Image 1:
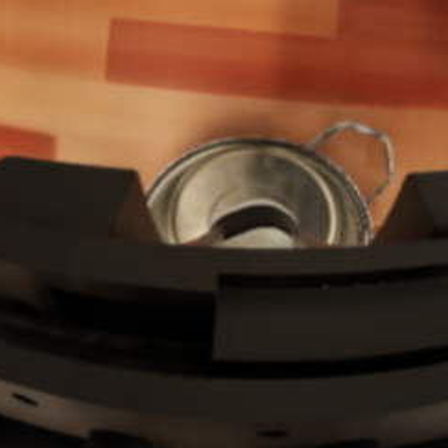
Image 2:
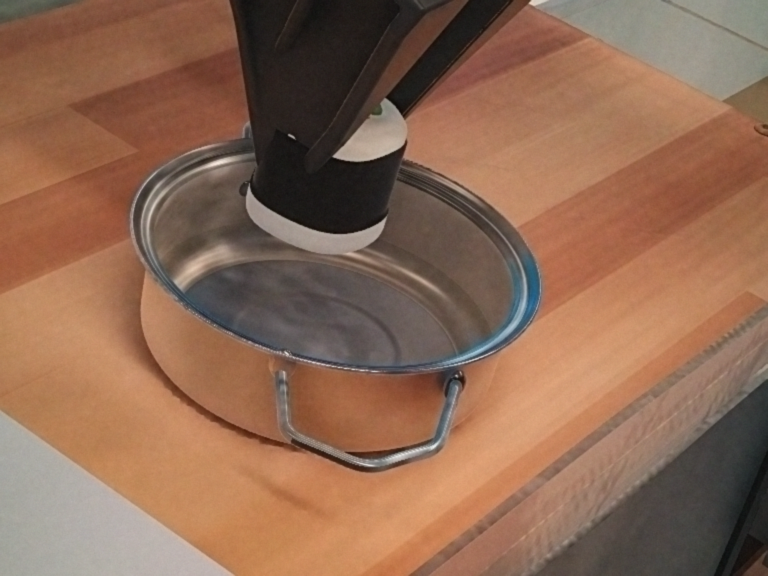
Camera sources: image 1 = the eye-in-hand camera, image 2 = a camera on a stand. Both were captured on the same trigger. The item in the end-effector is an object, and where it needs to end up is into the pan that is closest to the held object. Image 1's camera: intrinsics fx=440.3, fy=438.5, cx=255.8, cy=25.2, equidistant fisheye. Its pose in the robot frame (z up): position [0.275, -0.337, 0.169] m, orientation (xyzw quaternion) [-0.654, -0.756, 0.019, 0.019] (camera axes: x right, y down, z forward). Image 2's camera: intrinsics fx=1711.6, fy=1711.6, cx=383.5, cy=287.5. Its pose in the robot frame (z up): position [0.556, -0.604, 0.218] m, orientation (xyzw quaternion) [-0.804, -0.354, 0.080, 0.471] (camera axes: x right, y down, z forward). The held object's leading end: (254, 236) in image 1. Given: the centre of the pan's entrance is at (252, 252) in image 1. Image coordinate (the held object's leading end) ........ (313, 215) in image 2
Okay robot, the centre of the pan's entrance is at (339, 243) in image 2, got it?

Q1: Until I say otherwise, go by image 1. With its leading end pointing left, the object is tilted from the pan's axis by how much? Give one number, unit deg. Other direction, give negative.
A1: +1
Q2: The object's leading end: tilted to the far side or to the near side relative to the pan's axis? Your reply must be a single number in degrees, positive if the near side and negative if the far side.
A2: +3
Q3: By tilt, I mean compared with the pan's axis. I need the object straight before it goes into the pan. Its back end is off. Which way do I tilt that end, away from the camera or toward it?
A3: Toward the camera.
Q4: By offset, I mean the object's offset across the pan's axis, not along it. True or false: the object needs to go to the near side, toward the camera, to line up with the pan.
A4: False
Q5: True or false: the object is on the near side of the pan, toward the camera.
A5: True
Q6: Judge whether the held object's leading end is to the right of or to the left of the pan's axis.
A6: right
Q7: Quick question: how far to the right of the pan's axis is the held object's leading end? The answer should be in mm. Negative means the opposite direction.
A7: +0.7
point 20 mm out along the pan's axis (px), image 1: (252, 276)
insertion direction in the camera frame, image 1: [0.00, 0.05, 1.00]
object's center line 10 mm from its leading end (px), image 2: (323, 180)
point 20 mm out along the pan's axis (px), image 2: (355, 171)
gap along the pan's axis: 3.0 mm
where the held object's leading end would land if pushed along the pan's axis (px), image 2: (311, 226)
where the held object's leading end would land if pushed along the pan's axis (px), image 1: (254, 233)
